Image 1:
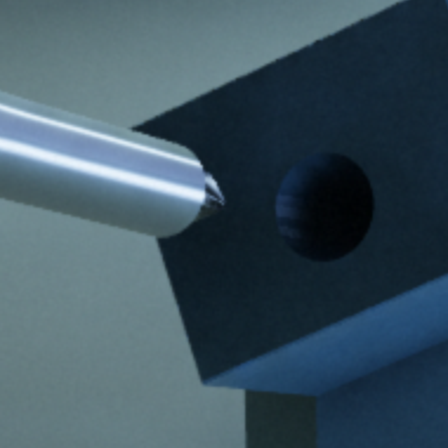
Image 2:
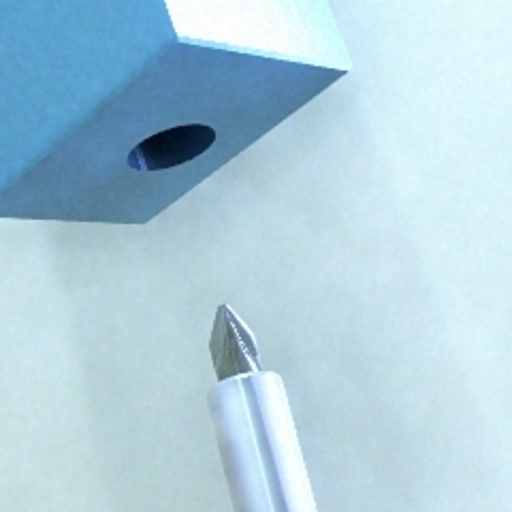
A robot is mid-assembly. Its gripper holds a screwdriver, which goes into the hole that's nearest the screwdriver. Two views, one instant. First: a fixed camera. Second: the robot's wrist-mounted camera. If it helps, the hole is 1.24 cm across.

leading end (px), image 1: (222, 205)
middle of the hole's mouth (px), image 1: (324, 206)
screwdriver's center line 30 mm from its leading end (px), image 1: (66, 163)
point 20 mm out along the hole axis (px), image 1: (241, 190)
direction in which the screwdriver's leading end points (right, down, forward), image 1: [0.46, 0.18, 0.87]
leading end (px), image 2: (222, 305)
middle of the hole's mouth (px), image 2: (171, 148)
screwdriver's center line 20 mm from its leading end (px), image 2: (259, 450)
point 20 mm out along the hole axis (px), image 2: (217, 283)
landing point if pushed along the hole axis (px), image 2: (171, 154)
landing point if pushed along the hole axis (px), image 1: (316, 223)
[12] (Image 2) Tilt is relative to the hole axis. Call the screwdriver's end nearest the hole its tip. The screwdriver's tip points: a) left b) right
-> b
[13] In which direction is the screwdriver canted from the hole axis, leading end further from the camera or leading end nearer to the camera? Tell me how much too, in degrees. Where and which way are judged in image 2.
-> further, 1.8°
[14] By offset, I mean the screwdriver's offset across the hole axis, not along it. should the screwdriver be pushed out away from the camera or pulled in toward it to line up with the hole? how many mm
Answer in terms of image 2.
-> pulled in toward the camera, 2 mm
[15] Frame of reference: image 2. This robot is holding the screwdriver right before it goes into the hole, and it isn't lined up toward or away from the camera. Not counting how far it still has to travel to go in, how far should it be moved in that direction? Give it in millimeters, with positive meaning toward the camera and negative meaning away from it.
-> +2 mm
